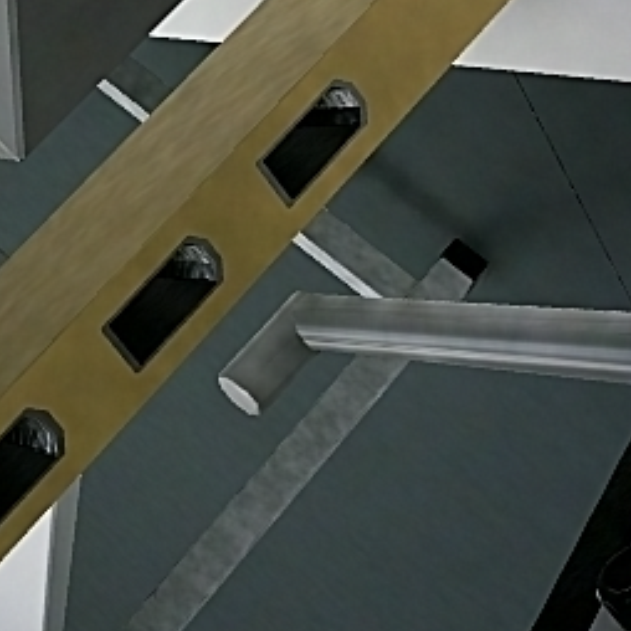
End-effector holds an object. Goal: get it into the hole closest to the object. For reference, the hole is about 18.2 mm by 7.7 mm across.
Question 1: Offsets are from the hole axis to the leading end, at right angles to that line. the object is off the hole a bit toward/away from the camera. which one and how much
away, 4 mm
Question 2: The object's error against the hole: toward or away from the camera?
Away
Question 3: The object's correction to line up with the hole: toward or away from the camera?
Toward
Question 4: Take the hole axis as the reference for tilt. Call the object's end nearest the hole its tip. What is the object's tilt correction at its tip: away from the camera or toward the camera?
The tip needs 6° toward the camera.
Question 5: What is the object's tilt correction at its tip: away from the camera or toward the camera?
The tip needs 6° toward the camera.
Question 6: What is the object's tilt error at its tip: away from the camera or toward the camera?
The tip is off by 6° away from the camera.
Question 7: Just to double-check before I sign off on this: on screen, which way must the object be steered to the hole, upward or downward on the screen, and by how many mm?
Upward, 5 mm
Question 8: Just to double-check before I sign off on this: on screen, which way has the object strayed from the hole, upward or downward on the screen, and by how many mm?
Downward, 5 mm
